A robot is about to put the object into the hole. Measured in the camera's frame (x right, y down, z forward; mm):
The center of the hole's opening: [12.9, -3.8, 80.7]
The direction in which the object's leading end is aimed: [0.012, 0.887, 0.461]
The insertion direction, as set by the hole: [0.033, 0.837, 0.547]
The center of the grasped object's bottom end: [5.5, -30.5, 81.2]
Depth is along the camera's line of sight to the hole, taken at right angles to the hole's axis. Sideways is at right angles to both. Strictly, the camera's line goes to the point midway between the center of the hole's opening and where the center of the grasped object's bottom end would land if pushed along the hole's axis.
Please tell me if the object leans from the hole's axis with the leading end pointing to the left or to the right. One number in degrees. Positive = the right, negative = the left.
-1

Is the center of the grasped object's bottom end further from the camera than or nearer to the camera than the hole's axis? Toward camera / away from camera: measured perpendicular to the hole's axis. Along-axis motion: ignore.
further

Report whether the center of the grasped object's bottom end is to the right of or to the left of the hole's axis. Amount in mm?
left, 8 mm

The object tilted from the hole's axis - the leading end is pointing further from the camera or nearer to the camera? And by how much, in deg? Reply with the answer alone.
nearer, 6°
